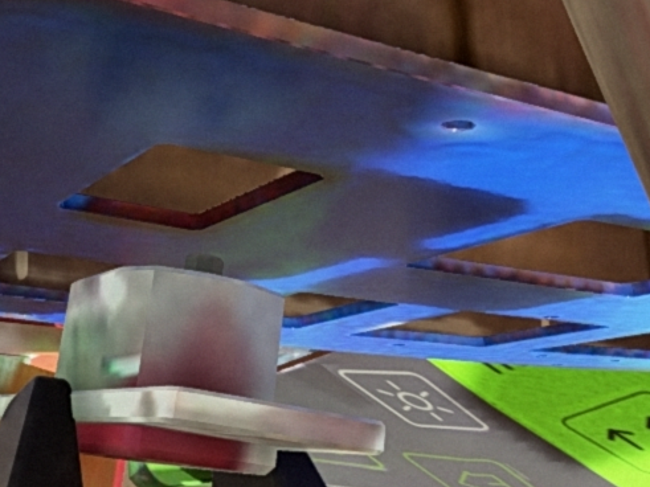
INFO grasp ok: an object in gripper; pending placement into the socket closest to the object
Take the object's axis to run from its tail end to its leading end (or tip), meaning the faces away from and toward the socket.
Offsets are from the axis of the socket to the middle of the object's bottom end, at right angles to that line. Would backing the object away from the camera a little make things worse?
Yes
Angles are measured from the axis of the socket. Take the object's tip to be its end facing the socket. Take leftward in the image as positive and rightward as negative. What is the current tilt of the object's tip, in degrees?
-4°
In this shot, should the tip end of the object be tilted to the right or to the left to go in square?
It should be tilted to the left.
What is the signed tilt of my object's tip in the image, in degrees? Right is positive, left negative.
4°
